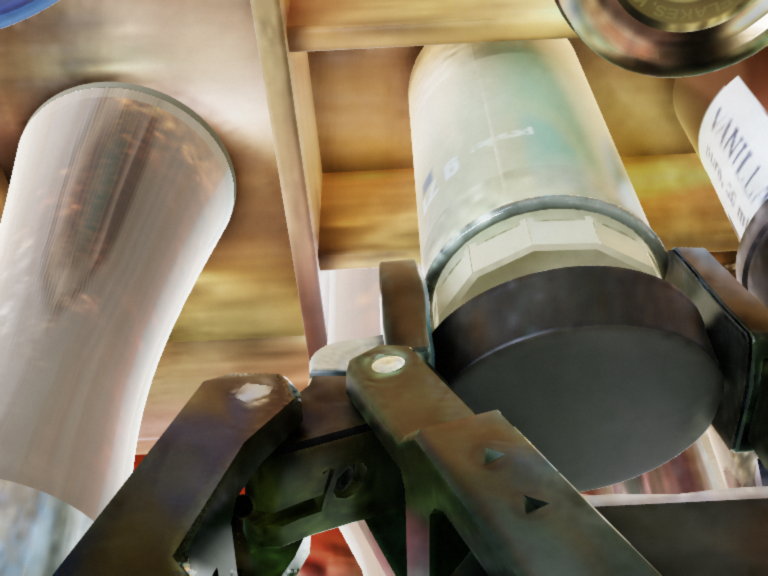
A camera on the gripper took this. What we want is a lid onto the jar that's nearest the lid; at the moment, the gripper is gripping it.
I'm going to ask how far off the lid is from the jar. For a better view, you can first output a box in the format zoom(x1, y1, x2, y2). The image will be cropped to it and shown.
zoom(328, 130, 768, 570)
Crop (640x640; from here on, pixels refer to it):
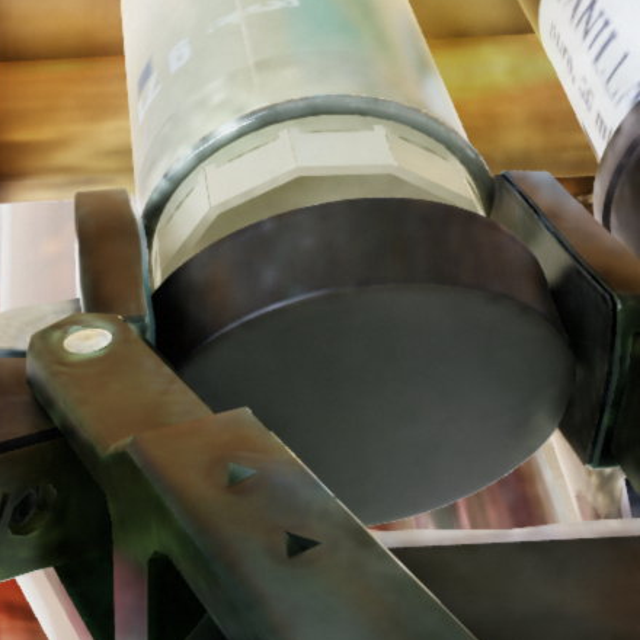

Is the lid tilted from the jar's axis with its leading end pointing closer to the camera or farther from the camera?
closer

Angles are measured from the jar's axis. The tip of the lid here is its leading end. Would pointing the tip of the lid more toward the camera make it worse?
Yes

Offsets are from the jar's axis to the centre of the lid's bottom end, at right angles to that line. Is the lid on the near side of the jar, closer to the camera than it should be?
Yes

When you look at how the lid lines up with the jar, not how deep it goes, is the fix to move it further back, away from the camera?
Yes

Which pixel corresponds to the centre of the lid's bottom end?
[335, 340]

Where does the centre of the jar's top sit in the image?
[328, 300]

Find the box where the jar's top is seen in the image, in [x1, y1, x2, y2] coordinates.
[158, 164, 501, 415]

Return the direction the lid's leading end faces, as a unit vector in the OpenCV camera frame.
[-0.06, -0.74, 0.67]

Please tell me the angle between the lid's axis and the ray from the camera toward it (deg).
54°

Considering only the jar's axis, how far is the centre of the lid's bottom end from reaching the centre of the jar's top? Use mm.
9.9 mm

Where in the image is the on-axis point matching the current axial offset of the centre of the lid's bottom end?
[341, 355]

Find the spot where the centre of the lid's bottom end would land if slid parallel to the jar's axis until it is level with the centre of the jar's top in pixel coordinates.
[322, 285]

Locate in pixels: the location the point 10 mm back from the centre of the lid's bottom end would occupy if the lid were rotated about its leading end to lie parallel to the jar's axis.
[349, 402]
